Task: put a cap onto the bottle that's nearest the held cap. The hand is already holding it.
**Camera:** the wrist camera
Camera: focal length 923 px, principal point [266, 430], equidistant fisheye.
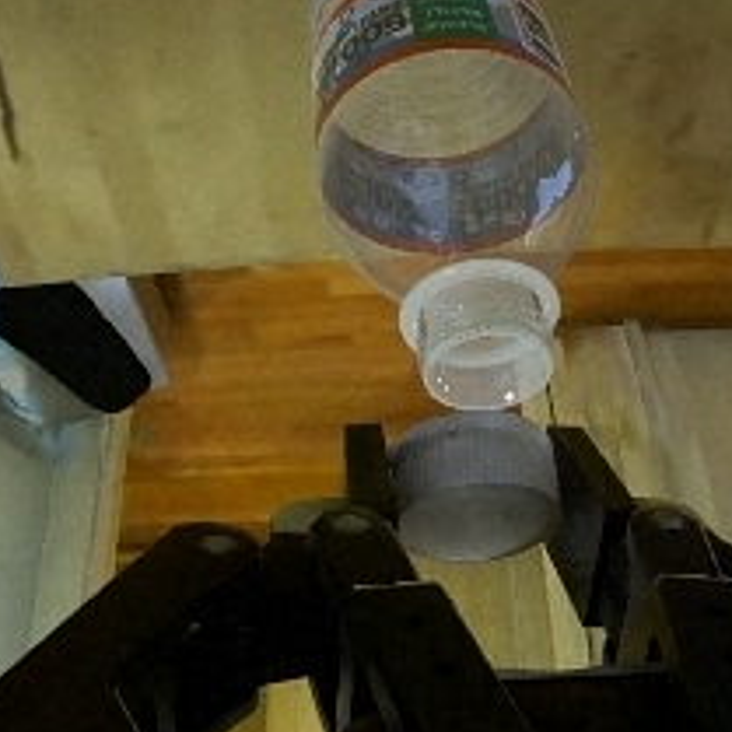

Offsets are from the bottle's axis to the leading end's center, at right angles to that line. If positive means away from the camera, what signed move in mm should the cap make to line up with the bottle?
-2.1 mm
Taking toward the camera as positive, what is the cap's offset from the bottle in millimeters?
-2.1 mm
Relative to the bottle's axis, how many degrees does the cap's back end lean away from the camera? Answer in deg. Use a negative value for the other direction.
-1
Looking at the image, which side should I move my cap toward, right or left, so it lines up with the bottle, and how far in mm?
Right, 5.6 mm
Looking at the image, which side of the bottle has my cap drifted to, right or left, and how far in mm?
Left, 5.6 mm
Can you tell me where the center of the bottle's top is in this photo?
[489, 373]
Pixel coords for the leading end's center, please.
[468, 456]
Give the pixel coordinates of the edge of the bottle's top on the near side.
[484, 331]
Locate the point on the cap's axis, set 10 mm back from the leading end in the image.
[474, 504]
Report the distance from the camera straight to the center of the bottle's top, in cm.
17.5 cm
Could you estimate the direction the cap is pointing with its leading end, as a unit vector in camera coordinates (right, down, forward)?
[0.02, -0.82, 0.56]
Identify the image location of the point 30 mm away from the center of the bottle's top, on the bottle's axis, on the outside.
[507, 515]
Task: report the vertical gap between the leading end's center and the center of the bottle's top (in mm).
16.1
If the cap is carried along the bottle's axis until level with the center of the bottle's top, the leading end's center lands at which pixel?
[460, 384]
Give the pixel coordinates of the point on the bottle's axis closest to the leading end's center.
[499, 446]
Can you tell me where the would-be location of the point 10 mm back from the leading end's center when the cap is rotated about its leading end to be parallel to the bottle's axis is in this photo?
[474, 505]
